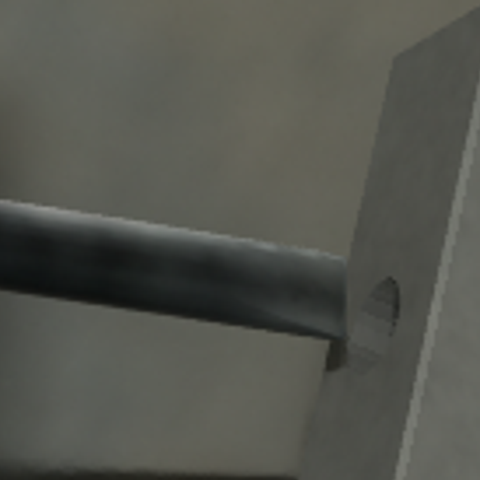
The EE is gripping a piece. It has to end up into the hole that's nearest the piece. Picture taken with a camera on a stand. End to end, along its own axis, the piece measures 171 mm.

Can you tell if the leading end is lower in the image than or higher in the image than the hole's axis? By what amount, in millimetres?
1 mm higher
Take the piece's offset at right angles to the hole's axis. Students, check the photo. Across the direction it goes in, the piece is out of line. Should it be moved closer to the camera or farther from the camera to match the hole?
Farther
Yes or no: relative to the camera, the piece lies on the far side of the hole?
No
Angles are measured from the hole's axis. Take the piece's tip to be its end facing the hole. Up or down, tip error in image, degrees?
Up 12°
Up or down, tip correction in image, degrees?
Down 12°
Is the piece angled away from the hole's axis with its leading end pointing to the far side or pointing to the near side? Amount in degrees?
3° to the far side
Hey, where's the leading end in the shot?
(344, 299)
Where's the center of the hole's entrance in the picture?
(374, 326)
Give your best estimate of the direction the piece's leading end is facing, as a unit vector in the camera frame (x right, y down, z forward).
[0.92, 0.20, 0.34]
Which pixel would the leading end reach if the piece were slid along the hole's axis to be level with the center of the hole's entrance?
(390, 318)
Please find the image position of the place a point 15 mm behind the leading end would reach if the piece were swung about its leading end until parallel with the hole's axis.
(146, 216)
